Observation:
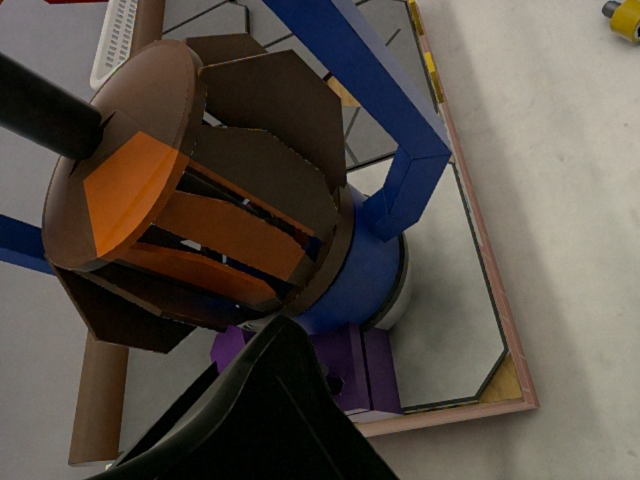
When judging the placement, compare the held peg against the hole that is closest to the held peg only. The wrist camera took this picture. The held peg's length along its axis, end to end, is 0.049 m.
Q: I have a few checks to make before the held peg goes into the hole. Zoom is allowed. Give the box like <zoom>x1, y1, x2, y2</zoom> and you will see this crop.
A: <zoom>270, 330, 370, 430</zoom>
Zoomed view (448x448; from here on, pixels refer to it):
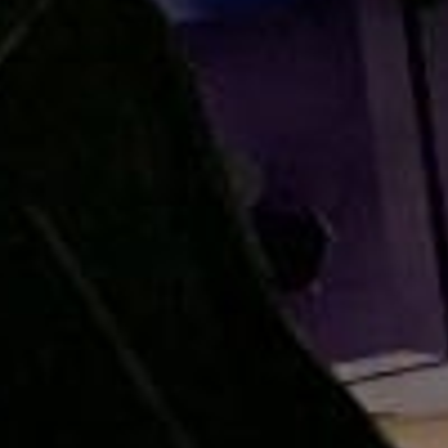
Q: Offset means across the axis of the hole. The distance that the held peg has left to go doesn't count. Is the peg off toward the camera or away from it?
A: away
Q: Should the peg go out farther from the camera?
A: No
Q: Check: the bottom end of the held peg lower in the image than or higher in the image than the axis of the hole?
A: Higher
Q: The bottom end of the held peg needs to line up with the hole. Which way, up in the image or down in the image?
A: Down
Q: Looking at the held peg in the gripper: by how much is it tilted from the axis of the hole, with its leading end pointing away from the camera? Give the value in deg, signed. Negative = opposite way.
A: 0
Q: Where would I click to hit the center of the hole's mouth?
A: [281, 245]
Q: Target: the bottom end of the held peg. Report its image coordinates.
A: [249, 185]
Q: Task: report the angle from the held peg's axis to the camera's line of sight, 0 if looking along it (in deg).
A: 37 deg
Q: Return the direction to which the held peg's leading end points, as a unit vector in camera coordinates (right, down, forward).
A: [0.60, 0.33, 0.73]
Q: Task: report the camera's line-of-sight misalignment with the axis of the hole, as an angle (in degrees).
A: 35 deg
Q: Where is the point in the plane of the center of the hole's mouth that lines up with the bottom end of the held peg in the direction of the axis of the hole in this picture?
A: [268, 190]
